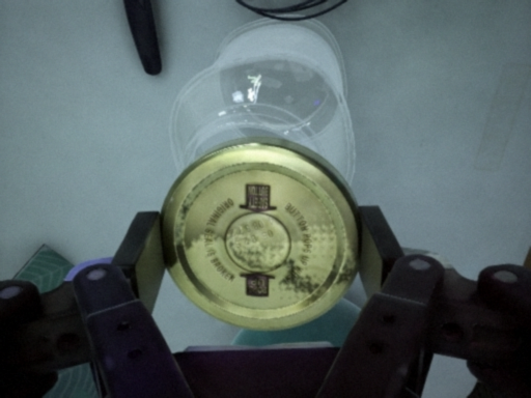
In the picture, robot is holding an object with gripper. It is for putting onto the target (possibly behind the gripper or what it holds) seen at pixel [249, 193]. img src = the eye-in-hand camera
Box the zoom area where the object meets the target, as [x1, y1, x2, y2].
[100, 40, 420, 360]
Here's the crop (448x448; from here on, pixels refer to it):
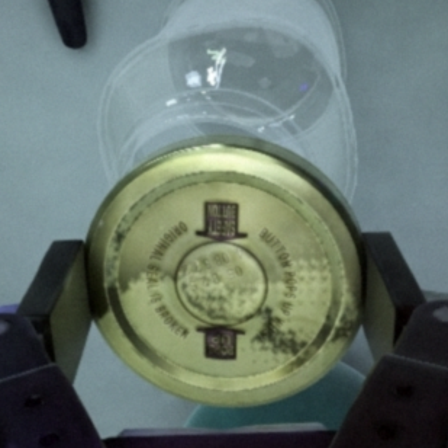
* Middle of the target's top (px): (210, 214)
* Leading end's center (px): (226, 269)
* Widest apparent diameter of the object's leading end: 276 px
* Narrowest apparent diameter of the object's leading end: 251 px
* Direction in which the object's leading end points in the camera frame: [0.11, -0.34, 0.93]
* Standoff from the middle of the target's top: 26.6 mm
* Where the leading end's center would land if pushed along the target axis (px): (237, 218)
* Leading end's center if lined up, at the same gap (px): (196, 265)
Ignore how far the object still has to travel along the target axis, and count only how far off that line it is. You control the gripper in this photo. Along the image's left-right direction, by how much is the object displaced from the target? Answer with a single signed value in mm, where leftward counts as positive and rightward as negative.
-7.5 mm
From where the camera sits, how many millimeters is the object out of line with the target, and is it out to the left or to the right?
7.5 mm, to the right
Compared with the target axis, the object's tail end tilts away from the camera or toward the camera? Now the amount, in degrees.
Toward, 8 degrees
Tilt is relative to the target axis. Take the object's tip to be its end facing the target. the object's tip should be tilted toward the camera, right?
yes
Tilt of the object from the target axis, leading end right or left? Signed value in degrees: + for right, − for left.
2
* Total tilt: 8 degrees
